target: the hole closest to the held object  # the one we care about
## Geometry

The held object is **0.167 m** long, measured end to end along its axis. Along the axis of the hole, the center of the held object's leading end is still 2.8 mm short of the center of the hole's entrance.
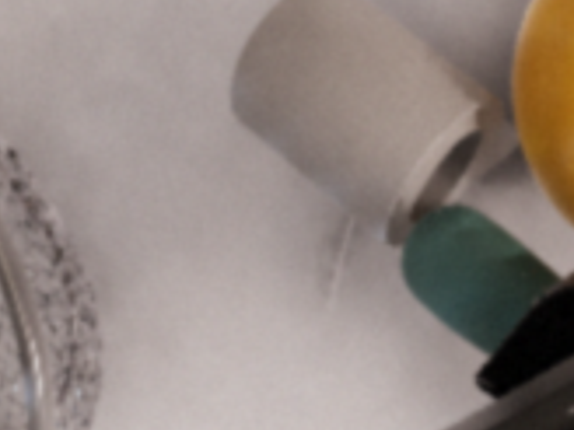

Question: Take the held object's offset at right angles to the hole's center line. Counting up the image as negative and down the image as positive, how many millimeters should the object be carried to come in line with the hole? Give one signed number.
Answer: -13.1 mm

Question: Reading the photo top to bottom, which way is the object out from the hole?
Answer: Toward the bottom

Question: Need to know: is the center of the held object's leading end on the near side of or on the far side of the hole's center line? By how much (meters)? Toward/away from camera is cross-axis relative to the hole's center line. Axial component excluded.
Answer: Can't tell exactly from this view: probably between 0.0070 m to the near side and 0.0050 m to the far side. I'd look again from closer, or from another side.
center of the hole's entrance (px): (446, 177)
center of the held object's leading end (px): (416, 228)
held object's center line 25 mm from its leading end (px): (501, 299)
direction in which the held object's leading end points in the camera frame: [-0.74, -0.63, 0.23]
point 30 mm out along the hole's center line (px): (549, 260)
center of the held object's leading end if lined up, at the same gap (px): (455, 184)
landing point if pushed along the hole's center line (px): (406, 220)
